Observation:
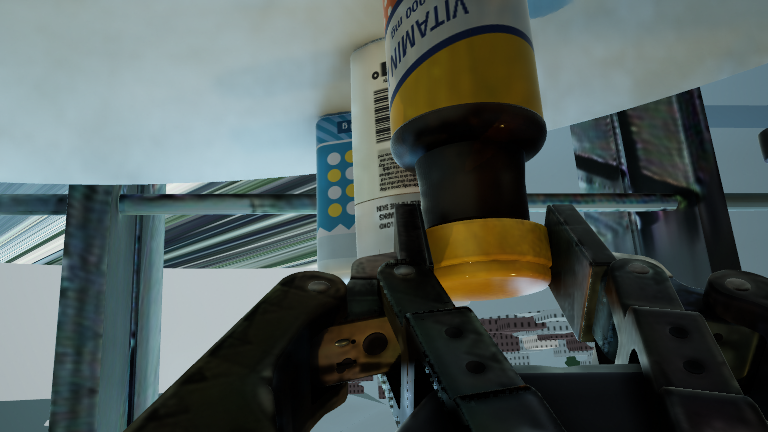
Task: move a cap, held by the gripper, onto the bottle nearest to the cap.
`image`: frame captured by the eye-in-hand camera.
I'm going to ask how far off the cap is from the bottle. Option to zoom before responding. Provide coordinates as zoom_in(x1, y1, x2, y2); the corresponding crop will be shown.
zoom_in(390, 140, 580, 330)
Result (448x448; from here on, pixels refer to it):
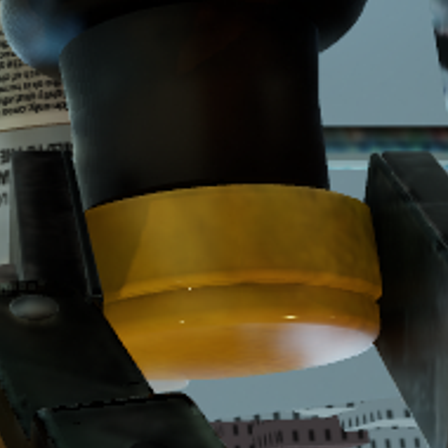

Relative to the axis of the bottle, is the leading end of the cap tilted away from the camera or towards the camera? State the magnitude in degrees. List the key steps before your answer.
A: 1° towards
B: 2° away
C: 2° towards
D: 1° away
Leading end at (207, 233)
10 mm back along its center line: (214, 312)
If it were straight, that would be at (214, 312)
The difference has a component of 0.5 px towards the camera
At about 1.37 px/mm, that's 0.5 / 1.37 = 0.4 mm
Its tail end leans asin(0.4 / 10) = 2° that way, so its leading end points away from the camera
Answer: B

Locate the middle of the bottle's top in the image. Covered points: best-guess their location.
(203, 212)

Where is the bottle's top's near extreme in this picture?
(200, 180)

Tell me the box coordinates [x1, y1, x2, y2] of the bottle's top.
[77, 178, 331, 241]

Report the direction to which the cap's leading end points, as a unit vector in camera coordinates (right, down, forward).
[-0.04, -0.95, 0.30]

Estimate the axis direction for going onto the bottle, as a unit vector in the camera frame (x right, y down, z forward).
[-0.05, -0.96, 0.27]

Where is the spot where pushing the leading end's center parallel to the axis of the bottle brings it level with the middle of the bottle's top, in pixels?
(204, 209)

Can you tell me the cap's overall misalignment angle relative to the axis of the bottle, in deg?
2
